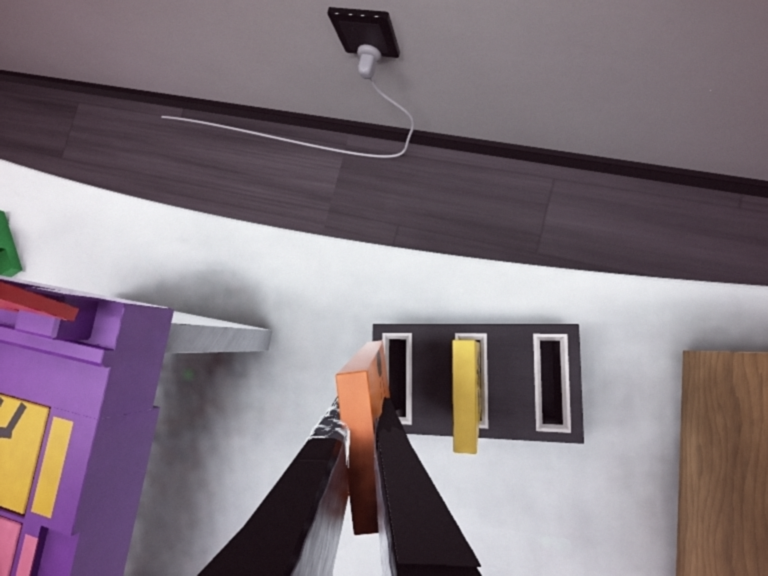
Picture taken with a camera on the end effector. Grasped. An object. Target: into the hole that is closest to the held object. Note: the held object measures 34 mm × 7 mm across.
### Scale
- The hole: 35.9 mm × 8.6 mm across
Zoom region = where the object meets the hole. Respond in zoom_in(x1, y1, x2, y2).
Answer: zoom_in(140, 230, 470, 560)
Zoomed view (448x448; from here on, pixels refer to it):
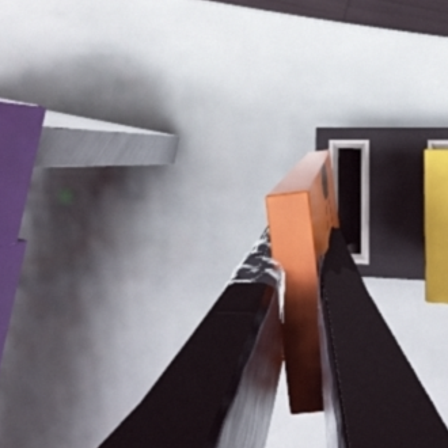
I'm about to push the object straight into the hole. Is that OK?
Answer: No. Tilt the object's back end 11 deg to the left and 5 deg toward the top of the picture, pivoting on its leading end. Twist it 7 deg clockwise, as seen from its back end. Shift the object 3 mm to the right. Then guide it straight in.
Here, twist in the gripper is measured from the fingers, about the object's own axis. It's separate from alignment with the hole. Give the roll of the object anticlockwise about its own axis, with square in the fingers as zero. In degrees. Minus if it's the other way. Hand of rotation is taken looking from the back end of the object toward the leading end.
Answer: 8
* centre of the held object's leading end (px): [325, 206]
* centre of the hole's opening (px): [348, 200]
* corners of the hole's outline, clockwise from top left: [334, 144], [364, 145], [363, 258], [332, 256]
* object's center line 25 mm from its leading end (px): [321, 221]
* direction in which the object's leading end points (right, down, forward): [0.03, 0.05, 1.00]
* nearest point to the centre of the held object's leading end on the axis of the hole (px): [333, 205]
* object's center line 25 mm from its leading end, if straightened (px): [303, 213]
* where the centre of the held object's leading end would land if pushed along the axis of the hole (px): [340, 201]
